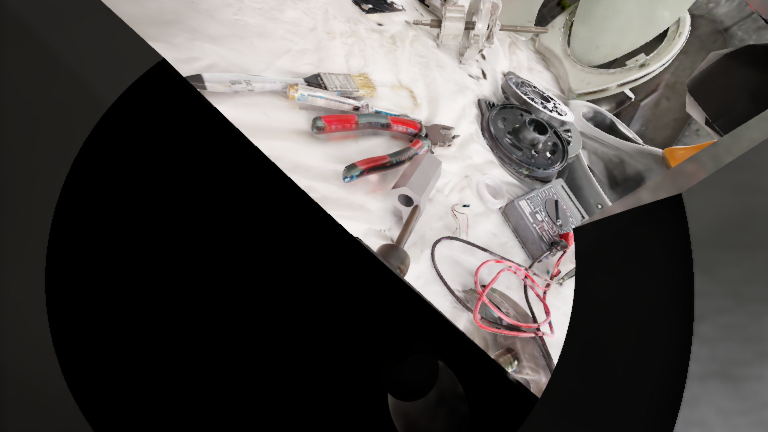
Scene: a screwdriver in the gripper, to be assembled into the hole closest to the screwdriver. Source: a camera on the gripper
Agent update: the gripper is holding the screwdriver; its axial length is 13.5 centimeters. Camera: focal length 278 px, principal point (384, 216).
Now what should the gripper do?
Tilt the screwdriver's rear end 9° farther from the camera, pivoting on its leading end. Move the screwdriver 9.3 mm left and 4.7 mm farther from the camera. Then guide it straight in.
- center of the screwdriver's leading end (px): (418, 205)
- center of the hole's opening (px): (405, 200)
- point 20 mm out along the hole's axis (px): (393, 219)
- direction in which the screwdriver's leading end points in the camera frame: [0.38, -0.58, 0.73]
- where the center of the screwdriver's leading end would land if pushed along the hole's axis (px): (419, 203)
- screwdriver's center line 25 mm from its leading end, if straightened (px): (404, 230)
